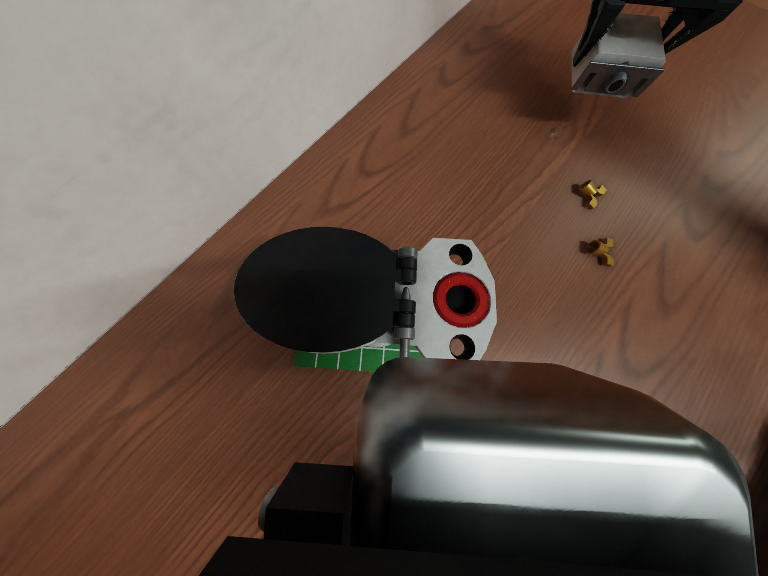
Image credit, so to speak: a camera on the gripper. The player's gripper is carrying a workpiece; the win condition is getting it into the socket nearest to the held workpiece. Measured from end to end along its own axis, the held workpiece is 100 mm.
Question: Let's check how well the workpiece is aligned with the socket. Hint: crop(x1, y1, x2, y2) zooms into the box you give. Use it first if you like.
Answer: crop(360, 250, 460, 350)
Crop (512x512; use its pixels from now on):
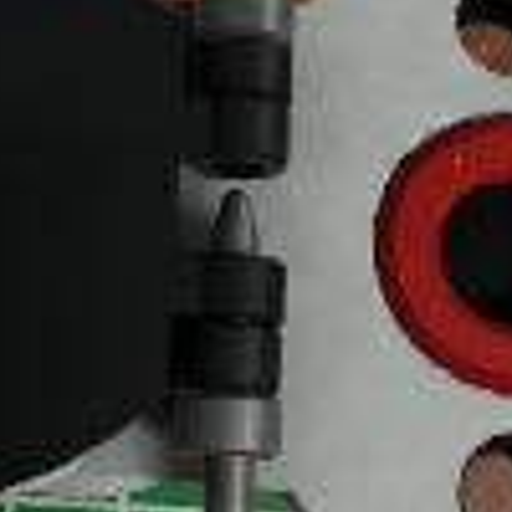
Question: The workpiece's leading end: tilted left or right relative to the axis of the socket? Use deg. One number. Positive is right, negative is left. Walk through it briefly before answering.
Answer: Leading end at [236, 188]
30 mm back along its center line: [230, 431]
If it were straight, that would be at [225, 430]
The difference has a component of 4.7 px right
At about 8.4 px/mm, that's 4.7 / 8.4 = 0.6 mm
Its tail end leans asin(0.6 / 30) = 1° that way, so its leading end points left
So: -1
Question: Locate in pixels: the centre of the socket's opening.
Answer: [238, 169]
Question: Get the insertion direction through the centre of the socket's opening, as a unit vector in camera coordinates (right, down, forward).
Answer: [0.07, -0.97, 0.23]
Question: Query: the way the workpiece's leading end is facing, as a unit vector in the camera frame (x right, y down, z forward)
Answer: [0.05, -0.97, 0.24]
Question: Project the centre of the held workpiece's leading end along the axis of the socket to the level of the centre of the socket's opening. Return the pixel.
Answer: [237, 165]
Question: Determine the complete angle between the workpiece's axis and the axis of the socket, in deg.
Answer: 1
